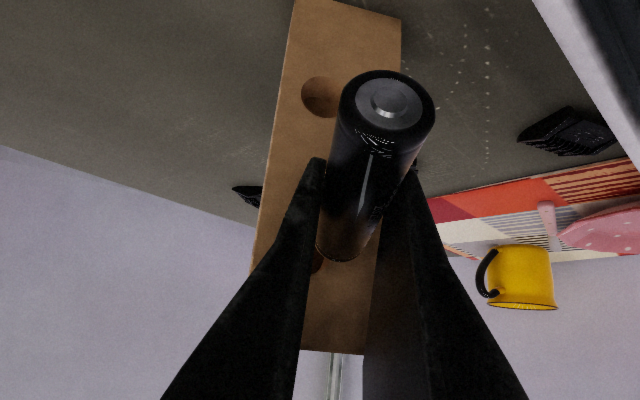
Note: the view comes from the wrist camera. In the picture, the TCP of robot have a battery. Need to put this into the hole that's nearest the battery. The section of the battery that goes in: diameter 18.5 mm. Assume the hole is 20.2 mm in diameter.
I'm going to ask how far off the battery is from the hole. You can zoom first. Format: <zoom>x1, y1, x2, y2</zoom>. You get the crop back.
<zoom>190, 100, 440, 350</zoom>
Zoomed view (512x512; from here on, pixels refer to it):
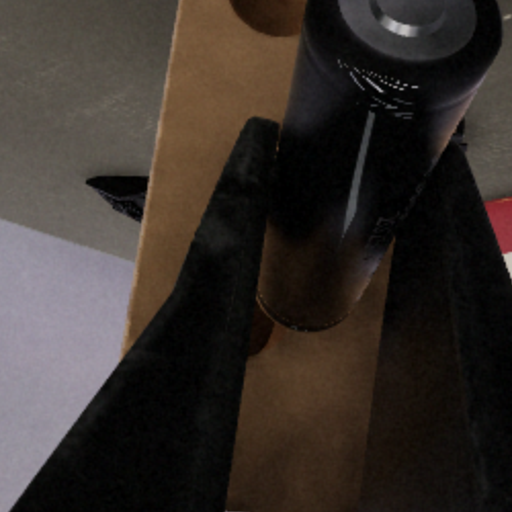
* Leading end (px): (305, 283)
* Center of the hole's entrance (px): (240, 297)
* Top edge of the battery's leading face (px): (303, 235)
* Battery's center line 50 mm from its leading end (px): (368, 115)
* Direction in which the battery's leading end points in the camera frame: [-0.09, 0.47, 0.88]
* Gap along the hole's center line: 4.9 mm
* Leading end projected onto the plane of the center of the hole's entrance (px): (297, 289)
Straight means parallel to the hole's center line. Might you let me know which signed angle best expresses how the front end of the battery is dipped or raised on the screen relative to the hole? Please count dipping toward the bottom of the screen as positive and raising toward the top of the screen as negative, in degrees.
+9.7°
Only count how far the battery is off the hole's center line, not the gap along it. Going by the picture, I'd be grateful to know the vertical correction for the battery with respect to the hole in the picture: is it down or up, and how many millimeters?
Down, 2.0 mm
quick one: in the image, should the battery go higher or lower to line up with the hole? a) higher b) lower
b
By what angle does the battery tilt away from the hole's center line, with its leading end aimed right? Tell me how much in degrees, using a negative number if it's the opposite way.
7.7
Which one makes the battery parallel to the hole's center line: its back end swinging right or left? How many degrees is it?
Right, 7.7°
